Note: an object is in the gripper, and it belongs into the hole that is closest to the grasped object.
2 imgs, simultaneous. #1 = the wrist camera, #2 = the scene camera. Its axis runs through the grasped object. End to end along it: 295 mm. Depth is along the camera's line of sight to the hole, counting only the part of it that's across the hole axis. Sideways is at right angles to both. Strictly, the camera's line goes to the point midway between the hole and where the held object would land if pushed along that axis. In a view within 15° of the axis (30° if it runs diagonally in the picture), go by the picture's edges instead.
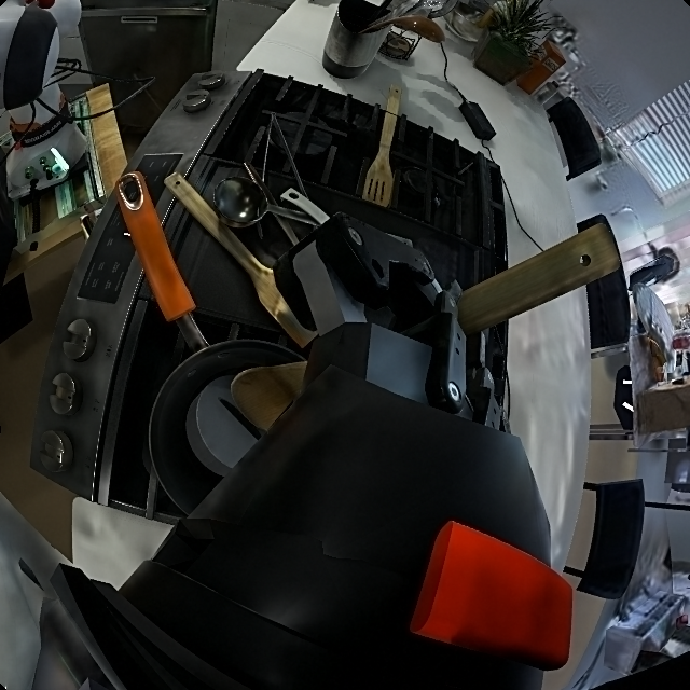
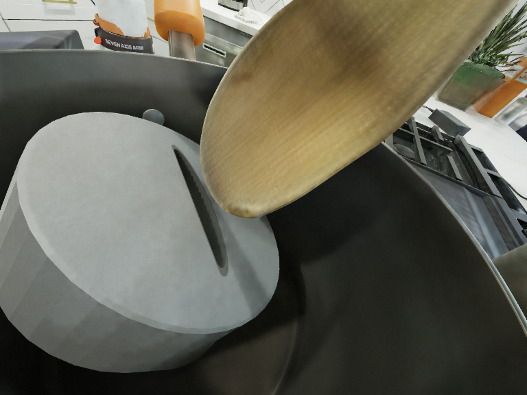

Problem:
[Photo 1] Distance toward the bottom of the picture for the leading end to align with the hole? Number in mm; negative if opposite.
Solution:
8.0
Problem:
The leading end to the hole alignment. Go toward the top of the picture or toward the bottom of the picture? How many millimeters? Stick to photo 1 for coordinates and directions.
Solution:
8.0 mm down
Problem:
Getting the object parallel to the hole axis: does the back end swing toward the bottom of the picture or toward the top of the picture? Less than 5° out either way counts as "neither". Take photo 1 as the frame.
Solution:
up
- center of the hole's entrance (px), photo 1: [244, 421]
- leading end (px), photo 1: [243, 411]
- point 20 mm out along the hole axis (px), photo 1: [255, 414]
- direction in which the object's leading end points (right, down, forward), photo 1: [-0.75, 0.36, 0.55]
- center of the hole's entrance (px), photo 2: [201, 199]
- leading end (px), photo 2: [207, 178]
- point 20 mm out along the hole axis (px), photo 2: [233, 166]
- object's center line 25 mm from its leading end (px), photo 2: [249, 140]
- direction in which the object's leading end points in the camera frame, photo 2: [-0.74, 0.51, 0.43]
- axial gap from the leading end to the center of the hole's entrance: 5.3 mm
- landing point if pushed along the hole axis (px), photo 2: [200, 186]
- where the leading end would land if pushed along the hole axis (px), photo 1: [240, 413]
